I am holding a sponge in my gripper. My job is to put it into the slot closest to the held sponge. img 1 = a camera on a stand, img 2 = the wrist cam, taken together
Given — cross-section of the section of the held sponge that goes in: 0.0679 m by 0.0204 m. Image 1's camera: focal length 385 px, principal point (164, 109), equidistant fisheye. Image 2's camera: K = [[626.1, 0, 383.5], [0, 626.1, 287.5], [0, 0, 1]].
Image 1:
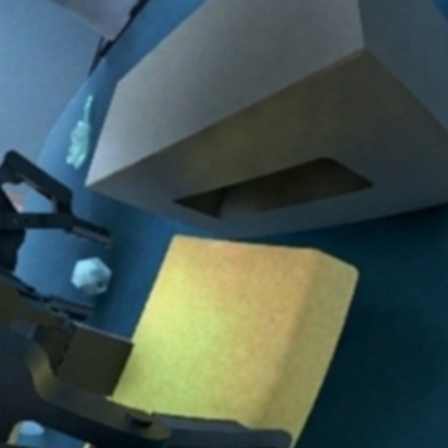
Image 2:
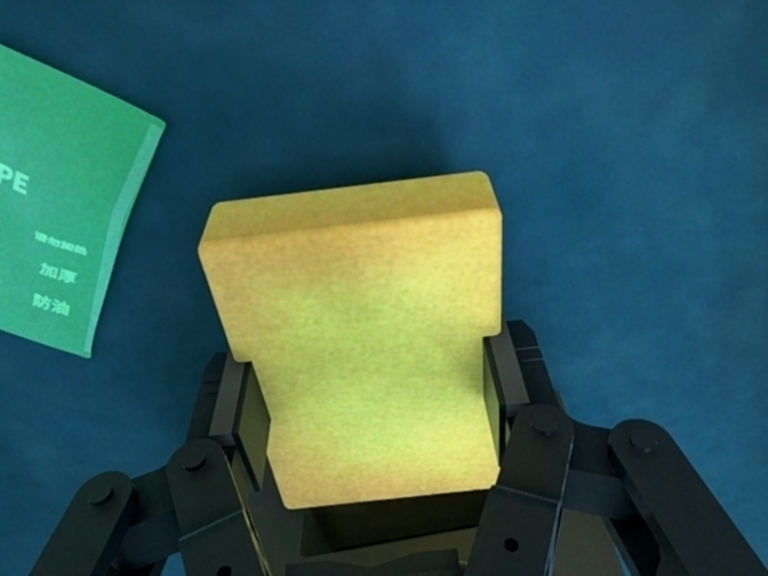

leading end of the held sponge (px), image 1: (253, 250)
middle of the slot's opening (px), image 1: (259, 196)
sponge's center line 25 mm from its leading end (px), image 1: (225, 327)
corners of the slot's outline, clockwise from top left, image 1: (169, 201), (327, 155), (378, 185), (219, 219)
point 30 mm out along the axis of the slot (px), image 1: (245, 290)
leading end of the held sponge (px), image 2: (390, 473)
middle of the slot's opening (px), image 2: (404, 507)
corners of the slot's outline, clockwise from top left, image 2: (306, 496), (504, 458), (518, 519), (299, 558)
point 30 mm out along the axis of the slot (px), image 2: (380, 447)
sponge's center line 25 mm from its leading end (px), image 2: (380, 423)
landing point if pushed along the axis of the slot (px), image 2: (403, 507)
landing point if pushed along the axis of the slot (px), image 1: (260, 196)
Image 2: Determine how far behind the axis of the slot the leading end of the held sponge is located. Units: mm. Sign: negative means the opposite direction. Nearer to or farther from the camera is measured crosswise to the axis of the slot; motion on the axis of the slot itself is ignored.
0.2
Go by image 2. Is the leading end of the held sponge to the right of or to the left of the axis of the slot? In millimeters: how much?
0.1 mm left
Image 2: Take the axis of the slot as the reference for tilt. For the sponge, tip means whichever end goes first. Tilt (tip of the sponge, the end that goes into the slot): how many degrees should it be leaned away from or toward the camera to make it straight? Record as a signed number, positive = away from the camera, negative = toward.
-7°
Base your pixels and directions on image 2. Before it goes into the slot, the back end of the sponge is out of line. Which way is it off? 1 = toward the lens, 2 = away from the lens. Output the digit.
1
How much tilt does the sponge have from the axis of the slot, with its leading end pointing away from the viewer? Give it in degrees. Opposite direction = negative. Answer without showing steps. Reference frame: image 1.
-3
